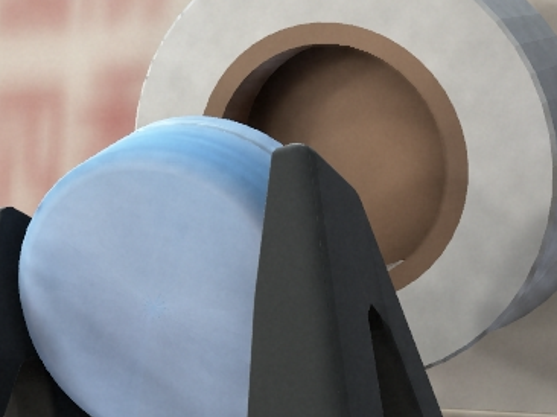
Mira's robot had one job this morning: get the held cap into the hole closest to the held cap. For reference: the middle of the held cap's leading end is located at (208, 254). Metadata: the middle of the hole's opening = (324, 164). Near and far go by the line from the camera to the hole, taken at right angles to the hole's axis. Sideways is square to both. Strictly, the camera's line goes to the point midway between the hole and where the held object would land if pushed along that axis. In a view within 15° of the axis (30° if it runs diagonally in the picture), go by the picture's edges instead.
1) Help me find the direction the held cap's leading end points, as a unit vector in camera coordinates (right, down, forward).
[0.41, -0.20, 0.89]
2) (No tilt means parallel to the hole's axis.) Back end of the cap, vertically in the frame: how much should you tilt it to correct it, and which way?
9°, up
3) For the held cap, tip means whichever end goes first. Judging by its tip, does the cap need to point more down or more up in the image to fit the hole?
down
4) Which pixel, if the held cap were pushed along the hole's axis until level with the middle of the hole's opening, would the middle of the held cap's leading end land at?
(322, 202)
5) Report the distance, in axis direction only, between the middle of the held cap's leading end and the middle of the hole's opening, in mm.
34.1 mm
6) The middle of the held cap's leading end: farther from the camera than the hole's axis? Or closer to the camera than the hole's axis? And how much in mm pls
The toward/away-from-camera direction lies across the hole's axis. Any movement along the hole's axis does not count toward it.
Farther, 2.5 mm
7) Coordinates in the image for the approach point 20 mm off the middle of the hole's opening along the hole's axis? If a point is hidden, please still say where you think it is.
(263, 187)
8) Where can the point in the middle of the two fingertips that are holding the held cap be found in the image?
(163, 193)
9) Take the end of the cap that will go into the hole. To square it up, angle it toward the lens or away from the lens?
Toward the lens
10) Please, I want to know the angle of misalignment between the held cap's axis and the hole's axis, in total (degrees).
9 degrees
